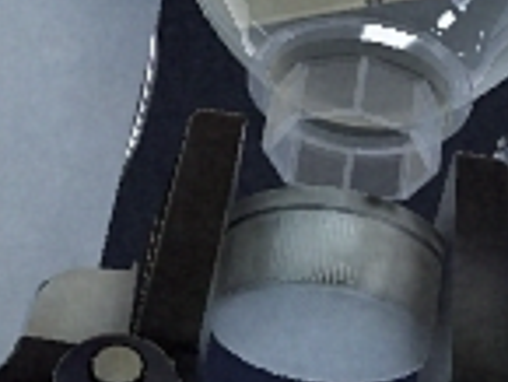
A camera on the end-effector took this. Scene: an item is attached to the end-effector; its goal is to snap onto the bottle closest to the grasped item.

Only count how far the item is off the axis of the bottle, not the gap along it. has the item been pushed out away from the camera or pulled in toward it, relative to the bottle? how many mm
pulled in toward the camera, 5.1 mm
